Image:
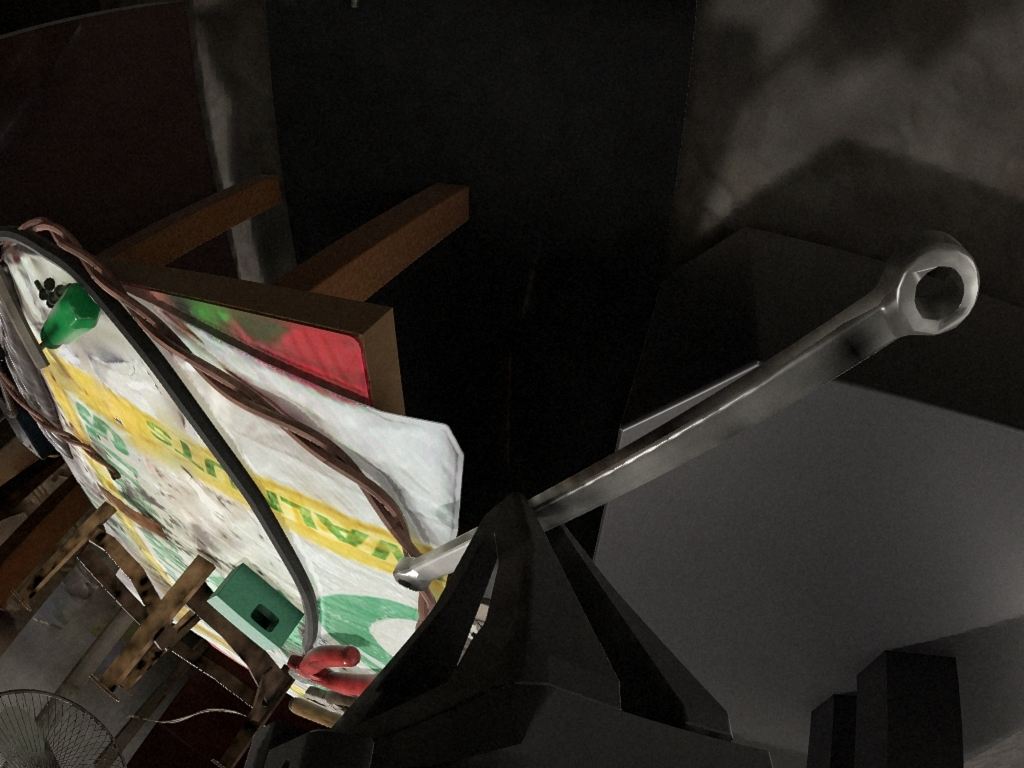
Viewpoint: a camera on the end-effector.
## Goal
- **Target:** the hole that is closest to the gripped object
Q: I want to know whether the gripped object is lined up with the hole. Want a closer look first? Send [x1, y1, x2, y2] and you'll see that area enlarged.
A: [110, 398, 480, 768]
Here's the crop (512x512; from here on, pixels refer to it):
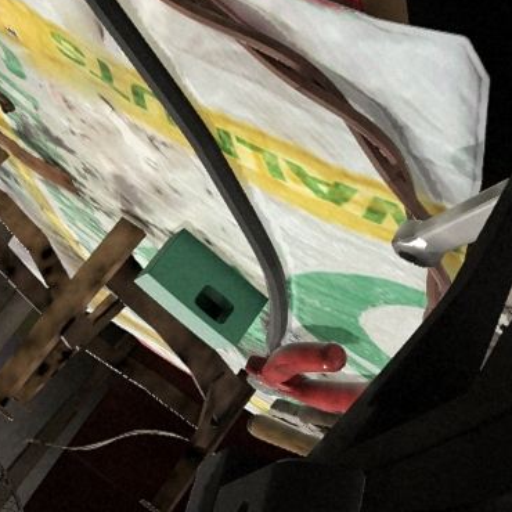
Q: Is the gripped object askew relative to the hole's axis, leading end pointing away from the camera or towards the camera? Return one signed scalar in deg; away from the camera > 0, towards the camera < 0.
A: +1
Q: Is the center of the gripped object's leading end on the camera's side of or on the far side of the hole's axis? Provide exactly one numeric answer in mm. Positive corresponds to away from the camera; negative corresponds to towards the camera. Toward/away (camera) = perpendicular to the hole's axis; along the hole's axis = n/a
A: -0.5
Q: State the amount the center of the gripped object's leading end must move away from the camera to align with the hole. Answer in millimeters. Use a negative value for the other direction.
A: +0.5
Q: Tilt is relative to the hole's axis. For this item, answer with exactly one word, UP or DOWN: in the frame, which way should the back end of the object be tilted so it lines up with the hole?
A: DOWN
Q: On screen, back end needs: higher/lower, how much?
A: Lower, 3°
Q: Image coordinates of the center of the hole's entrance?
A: [214, 304]
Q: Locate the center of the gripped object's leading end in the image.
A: [406, 249]
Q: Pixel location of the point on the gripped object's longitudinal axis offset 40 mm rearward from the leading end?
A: [486, 213]
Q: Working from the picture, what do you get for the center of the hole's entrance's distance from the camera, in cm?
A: 39.2 cm
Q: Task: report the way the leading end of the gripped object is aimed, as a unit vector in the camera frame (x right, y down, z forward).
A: [-0.61, 0.49, 0.62]
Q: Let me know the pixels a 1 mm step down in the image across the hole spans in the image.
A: 2.0
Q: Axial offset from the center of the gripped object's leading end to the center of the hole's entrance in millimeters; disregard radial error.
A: Hard to tell from this far: probably 183 to 223 mm. A closer look would help.
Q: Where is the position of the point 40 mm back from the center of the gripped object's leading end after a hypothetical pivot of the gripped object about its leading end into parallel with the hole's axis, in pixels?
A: [492, 221]
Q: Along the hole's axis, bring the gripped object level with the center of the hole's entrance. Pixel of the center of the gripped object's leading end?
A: [213, 305]
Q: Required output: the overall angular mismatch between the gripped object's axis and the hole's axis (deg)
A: 3 degrees
